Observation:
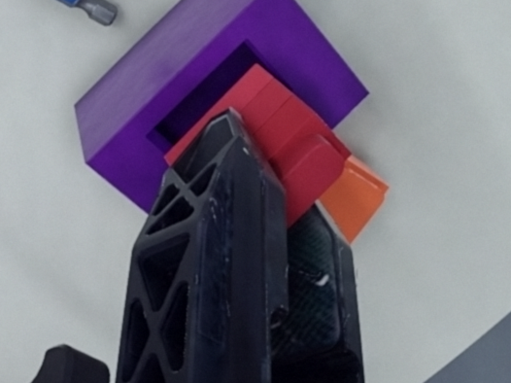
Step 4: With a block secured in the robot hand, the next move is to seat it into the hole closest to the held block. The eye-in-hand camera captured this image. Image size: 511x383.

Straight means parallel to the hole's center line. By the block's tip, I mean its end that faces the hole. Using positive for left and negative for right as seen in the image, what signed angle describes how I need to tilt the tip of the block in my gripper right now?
-5°
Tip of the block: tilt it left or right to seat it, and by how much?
Right by 5°
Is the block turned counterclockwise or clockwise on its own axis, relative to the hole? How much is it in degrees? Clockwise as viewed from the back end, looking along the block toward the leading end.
1° counterclockwise
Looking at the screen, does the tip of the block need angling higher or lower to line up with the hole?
Lower
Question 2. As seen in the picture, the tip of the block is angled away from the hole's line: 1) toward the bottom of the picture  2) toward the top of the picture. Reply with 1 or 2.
2
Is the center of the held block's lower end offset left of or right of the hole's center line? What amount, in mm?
0.5 mm left
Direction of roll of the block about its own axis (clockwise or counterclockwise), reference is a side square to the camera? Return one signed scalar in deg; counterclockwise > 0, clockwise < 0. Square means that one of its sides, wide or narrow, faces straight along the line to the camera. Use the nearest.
5
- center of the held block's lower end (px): (229, 128)
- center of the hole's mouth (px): (220, 112)
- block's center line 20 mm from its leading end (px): (263, 168)
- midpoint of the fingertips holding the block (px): (250, 137)
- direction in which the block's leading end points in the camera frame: [-0.36, -0.41, 0.83]
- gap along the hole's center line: 9.3 mm
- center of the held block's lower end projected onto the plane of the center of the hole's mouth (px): (218, 114)
